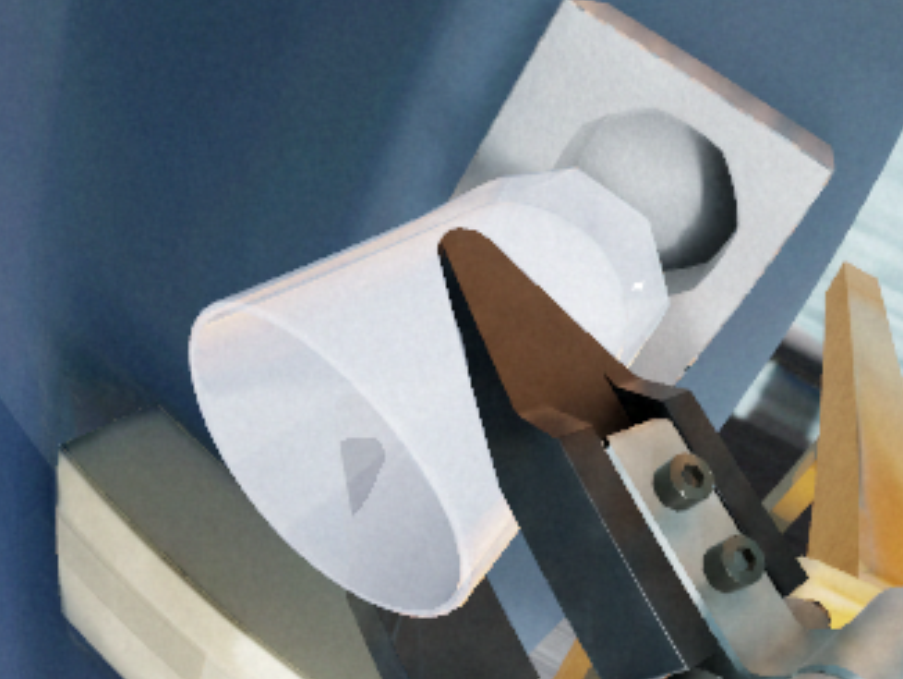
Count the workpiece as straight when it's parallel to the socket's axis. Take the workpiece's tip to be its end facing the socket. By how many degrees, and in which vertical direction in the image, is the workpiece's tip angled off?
10° up
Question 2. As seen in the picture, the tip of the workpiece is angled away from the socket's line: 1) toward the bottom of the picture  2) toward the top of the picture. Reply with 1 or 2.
2
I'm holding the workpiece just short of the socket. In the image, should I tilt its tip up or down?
Down
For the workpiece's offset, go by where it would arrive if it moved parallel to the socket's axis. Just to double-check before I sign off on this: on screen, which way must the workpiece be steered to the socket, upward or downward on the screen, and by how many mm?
Upward, 5.1 mm
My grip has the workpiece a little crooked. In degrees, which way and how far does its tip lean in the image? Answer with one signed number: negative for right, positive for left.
-9°
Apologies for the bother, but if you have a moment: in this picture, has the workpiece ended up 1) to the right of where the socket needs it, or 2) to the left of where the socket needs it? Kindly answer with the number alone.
2
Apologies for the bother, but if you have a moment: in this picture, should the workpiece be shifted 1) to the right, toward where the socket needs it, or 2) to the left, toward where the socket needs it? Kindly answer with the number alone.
1
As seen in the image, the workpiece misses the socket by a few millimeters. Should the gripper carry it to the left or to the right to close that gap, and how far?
To the right, 5.9 mm
